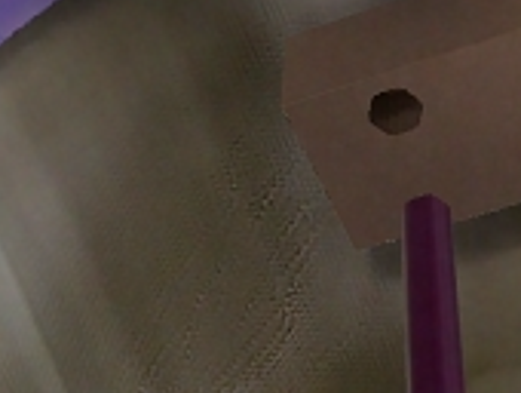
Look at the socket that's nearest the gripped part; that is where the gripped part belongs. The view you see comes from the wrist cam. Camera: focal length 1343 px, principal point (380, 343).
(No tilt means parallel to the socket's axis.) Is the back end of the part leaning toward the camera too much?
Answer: Yes

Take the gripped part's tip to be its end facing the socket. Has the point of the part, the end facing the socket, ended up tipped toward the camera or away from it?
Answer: Away from it

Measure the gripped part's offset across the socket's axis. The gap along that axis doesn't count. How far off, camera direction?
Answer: 3.8 mm too close to the camera.

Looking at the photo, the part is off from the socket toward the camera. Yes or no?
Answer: Yes

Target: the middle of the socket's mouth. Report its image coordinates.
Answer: (395, 111)

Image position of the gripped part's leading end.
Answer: (425, 213)

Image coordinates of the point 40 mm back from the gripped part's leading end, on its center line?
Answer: (435, 380)

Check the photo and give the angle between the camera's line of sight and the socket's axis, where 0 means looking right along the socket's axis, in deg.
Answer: 34.6°

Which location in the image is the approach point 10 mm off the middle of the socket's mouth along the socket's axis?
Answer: (396, 144)

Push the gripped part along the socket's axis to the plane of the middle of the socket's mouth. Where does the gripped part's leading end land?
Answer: (419, 92)
